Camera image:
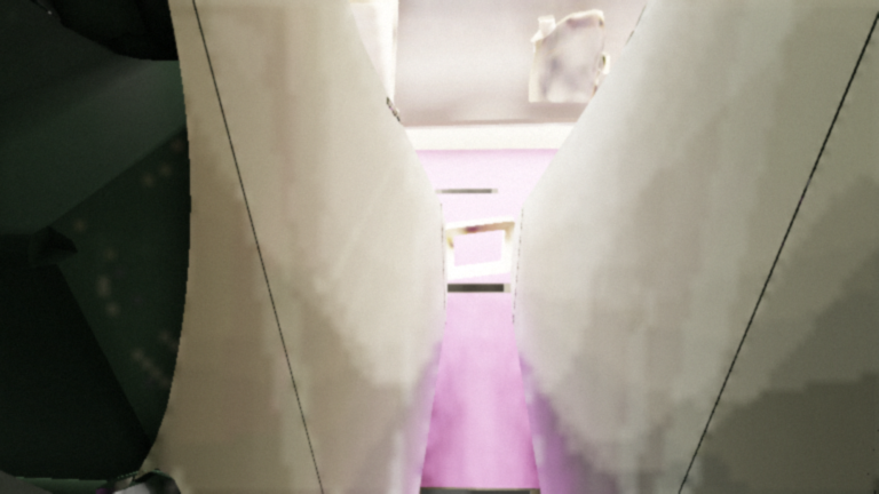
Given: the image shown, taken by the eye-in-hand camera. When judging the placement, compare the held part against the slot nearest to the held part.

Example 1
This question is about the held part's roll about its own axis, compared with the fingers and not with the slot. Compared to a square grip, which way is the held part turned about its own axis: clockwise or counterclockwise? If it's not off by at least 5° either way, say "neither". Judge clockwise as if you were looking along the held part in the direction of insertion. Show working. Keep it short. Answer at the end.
Across its leading end, its midline runs from (444, 277) to (511, 268)
Square in the fingers, that would run from (443, 272) to (512, 274)
So it's rolled about 13° counterclockwise
Answer: Counterclockwise
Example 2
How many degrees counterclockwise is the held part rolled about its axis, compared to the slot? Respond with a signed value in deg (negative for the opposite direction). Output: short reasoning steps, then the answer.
Across its leading end, its midline runs from (444, 277) to (511, 268)
Matched to the slot, that would run from (443, 273) to (512, 273)
So it's rolled about 11° counterclockwise
Answer: 11
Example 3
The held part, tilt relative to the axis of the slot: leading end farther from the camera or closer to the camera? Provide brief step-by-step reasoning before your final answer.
If it were straight, the held part would be seen about 57° from end-on
It's seen about 45° from end-on
Its back end leans 57 - 45 = 12° closer to the camera, so its leading end points farther from the camera
Answer: Farther
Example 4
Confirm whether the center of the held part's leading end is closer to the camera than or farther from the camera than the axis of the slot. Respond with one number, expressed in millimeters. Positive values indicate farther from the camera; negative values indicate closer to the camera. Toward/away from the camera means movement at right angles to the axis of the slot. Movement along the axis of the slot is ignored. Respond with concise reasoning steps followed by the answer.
Leading end at (477, 273), slot at (469, 287)
Gap along the axis ≈ 7.5 mm
Pushed straight in, it lands at (477, 303)
Its miss has a component of 15.3 px closer to the camera
Scale that way ≈ 2.76 px/mm
Offset = 15.3 / 2.76 = 5.5 mm
Answer: -5.5
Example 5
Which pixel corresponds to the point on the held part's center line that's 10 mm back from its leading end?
(479, 235)
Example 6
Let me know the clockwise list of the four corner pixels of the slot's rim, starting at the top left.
(435, 283), (503, 283), (504, 291), (434, 291)
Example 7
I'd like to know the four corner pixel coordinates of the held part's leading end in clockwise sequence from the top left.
(443, 274), (510, 266), (512, 271), (445, 280)
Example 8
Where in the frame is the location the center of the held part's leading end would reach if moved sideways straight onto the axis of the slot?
(469, 258)
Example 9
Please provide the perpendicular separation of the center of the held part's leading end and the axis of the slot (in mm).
5.8 mm
